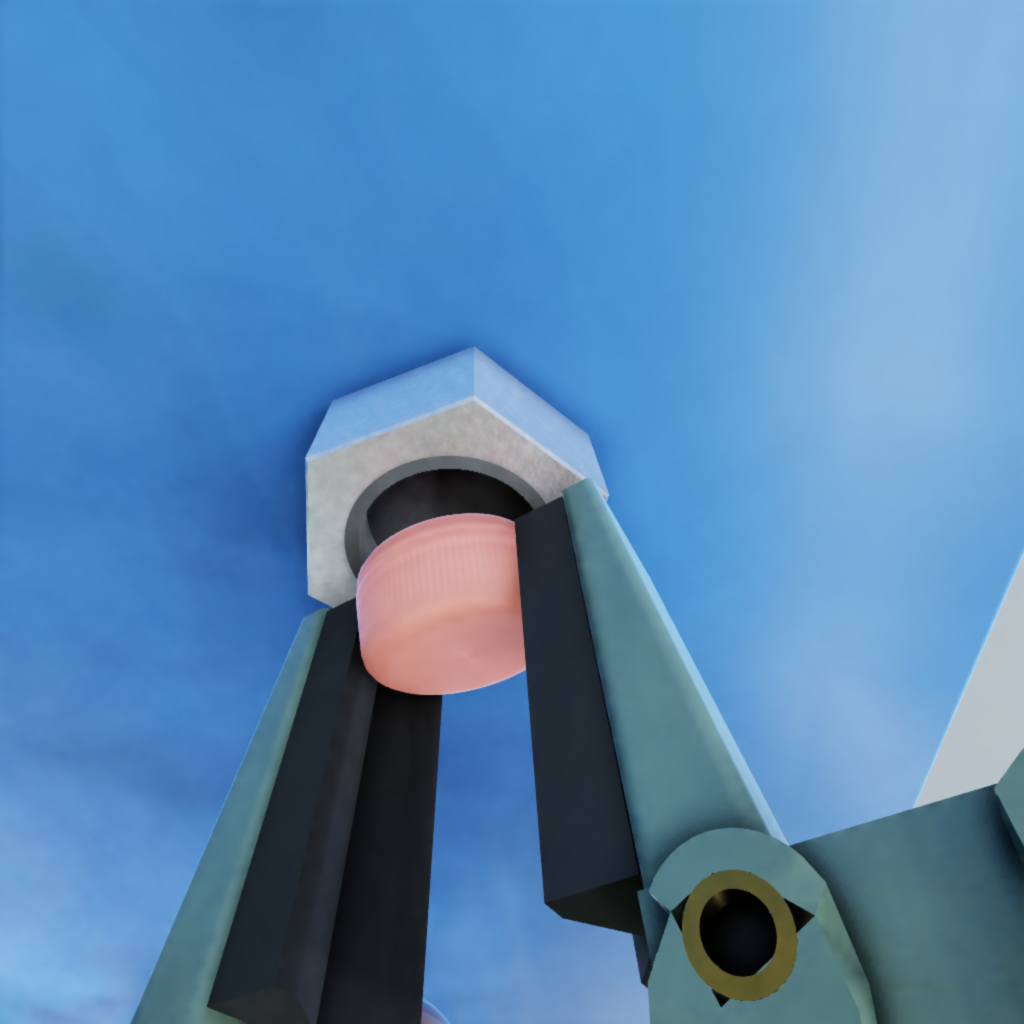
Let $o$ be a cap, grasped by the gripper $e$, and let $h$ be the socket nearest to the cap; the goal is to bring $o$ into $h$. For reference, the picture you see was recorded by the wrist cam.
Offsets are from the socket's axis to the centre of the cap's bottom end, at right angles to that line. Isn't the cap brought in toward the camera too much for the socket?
Yes

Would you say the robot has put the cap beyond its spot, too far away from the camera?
No

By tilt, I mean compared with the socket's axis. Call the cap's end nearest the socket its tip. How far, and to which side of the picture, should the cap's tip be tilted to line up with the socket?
12.4° to the right

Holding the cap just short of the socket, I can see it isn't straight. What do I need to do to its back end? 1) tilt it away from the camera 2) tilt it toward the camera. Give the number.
2

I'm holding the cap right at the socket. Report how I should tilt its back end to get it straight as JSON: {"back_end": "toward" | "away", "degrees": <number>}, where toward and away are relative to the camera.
{"back_end": "toward", "degrees": 17.1}

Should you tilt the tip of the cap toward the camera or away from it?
away
